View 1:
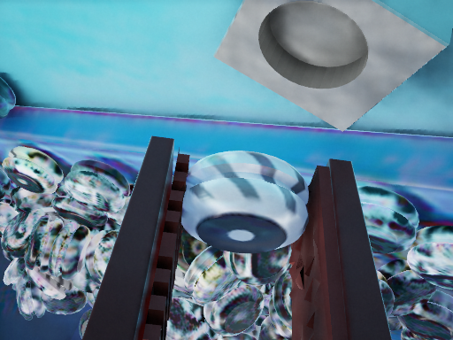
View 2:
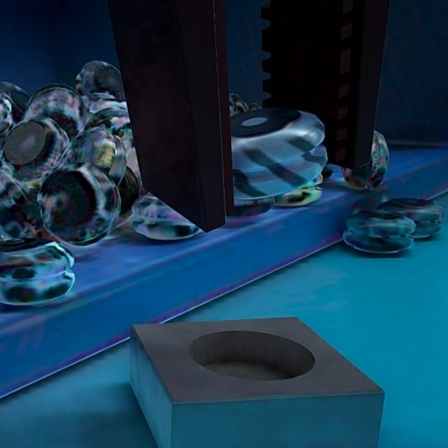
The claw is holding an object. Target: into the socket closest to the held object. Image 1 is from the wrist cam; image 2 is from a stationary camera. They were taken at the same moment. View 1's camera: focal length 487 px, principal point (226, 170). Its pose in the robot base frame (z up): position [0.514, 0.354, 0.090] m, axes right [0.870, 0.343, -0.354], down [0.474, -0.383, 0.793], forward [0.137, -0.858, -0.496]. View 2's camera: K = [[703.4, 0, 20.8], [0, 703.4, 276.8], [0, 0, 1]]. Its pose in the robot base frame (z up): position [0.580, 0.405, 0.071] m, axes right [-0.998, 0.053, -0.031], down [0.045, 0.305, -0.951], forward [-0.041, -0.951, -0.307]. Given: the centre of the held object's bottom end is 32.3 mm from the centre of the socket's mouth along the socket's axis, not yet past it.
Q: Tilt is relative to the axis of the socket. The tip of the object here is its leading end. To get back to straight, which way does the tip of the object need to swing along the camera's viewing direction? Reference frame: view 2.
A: Toward the camera
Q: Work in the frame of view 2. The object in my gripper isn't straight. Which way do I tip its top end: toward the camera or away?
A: Away from the camera.
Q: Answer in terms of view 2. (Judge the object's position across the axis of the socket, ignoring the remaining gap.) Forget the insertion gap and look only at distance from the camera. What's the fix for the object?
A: Move it toward the camera.
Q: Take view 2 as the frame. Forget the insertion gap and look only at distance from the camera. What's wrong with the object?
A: Too far from the camera.
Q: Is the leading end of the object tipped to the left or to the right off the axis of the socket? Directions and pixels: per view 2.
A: right
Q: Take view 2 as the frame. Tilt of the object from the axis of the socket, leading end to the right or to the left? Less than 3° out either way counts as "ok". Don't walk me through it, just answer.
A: right
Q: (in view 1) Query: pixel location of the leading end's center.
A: (246, 175)
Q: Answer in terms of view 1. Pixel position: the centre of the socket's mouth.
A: (311, 48)
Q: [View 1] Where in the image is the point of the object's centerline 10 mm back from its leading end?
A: (241, 225)
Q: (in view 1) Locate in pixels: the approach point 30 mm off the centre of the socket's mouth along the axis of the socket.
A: (266, 161)
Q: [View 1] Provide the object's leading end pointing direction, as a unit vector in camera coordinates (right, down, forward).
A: [0.09, -0.84, 0.53]
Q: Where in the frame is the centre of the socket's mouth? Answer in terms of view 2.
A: (250, 353)
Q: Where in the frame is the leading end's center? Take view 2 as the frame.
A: (263, 183)
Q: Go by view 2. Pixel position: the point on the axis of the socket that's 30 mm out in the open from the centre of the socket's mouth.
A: (261, 200)
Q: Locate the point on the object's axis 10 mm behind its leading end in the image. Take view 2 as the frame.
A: (255, 131)
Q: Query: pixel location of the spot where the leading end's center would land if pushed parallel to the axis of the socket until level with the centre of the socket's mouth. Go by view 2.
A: (250, 345)
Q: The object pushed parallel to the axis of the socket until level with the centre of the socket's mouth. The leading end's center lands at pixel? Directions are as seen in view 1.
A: (296, 55)
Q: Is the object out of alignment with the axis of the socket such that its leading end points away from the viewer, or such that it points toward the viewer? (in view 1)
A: away
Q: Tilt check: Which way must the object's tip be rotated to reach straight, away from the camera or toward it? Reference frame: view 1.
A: The tip must be rotated 3° toward the camera.
